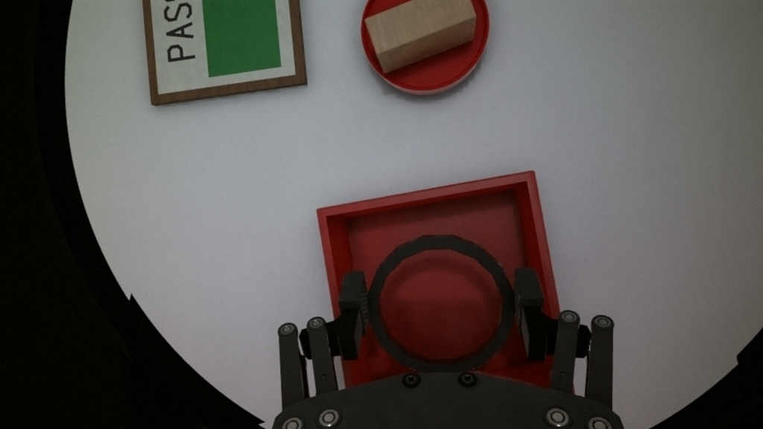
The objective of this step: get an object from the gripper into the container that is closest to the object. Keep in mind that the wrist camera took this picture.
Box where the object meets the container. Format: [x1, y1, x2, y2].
[230, 19, 640, 429]
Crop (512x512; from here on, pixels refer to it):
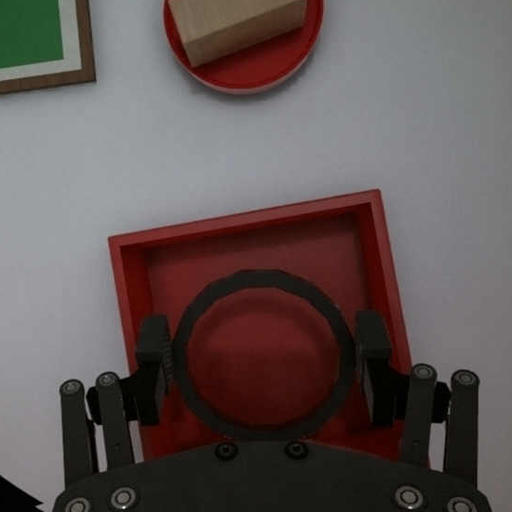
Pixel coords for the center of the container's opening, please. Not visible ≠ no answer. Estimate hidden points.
(263, 350)
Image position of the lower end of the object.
(262, 355)
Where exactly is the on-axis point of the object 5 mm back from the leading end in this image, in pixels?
(262, 361)
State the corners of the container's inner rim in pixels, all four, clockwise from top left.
(118, 245), (371, 200), (419, 463), (158, 495)
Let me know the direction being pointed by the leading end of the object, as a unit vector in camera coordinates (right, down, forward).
[0.12, -0.19, 0.97]
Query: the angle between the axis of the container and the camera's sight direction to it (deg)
8°
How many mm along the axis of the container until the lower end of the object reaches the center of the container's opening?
Unclear from nearly end-on: probably 5 to 27 mm. A side view would settle it.
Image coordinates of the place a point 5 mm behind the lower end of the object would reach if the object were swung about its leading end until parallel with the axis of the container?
(261, 357)
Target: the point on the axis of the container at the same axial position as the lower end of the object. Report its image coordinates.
(262, 354)
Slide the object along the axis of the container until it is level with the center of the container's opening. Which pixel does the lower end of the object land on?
(262, 351)
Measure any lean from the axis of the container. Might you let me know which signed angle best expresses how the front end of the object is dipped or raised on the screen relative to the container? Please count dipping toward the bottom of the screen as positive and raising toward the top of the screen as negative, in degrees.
-12°
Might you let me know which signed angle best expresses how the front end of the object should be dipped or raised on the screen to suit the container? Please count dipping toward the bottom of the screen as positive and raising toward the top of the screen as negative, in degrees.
+12°
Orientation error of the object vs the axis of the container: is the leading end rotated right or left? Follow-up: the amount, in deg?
left, 1°
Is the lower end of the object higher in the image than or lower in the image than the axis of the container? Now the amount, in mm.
lower, 0.3 mm
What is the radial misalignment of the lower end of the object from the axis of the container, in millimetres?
0.4 mm
